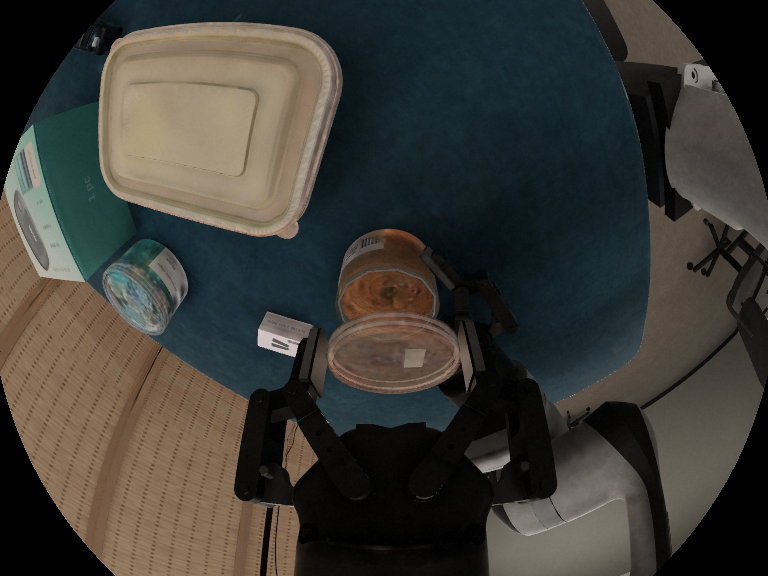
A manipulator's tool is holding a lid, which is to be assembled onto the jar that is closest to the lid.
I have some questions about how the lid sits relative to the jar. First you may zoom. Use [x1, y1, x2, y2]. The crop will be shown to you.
[280, 190, 500, 410]
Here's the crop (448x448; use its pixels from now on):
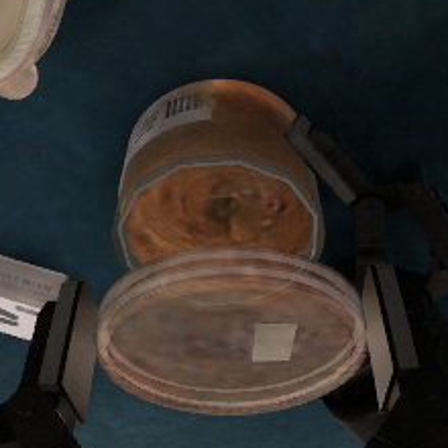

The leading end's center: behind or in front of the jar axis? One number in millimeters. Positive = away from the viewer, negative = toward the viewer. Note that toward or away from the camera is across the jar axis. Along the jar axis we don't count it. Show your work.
Leading end at [231, 331], jar at [218, 242]
Gap along the axis ≈ 47.0 mm
Pushed straight on, it lands at [228, 232]
Its miss has a component of 9.4 px toward the viewer
Scale that way ≈ 1.86 px/mm
Offset = 9.4 / 1.86 = 5.1 mm
Answer: -5.1

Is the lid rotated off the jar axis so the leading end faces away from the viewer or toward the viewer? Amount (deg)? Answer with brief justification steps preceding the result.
If it were straight, the lid would be seen about 54° from end-on
It's seen about 58° from end-on
Its back end leans 58 - 54 = 4° away from the viewer, so its leading end points toward the viewer
Answer: toward, 4°
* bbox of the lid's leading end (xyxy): [97, 245, 363, 388]
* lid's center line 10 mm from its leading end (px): [231, 358]
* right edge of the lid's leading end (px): [361, 327]
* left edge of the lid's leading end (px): [100, 330]
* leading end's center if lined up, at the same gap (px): [219, 340]
